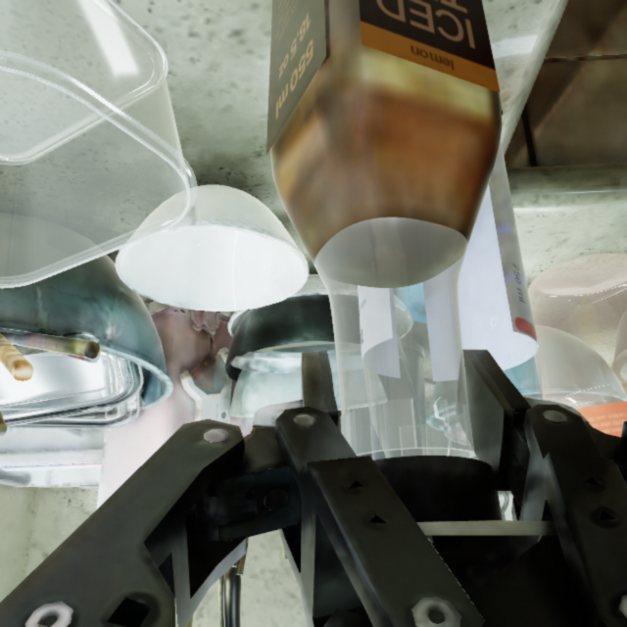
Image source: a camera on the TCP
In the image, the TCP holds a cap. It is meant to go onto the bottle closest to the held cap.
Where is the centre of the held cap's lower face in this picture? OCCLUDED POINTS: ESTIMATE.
(408, 476)

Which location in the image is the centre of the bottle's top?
(408, 458)

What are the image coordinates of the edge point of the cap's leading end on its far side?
(410, 492)

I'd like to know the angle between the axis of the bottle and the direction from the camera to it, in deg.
82°

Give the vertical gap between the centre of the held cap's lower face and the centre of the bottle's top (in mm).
6 mm

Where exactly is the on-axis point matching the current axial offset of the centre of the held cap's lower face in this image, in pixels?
(410, 481)

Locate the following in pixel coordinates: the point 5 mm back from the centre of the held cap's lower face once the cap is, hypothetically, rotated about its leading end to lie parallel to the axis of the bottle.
(410, 497)

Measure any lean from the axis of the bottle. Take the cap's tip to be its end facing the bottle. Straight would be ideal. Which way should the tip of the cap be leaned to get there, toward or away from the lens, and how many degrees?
Toward the lens, 6°

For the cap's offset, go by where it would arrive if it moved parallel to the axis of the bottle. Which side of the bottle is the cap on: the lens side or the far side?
the lens side

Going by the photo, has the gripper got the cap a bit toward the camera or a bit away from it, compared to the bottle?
A bit toward the camera, 11 mm.
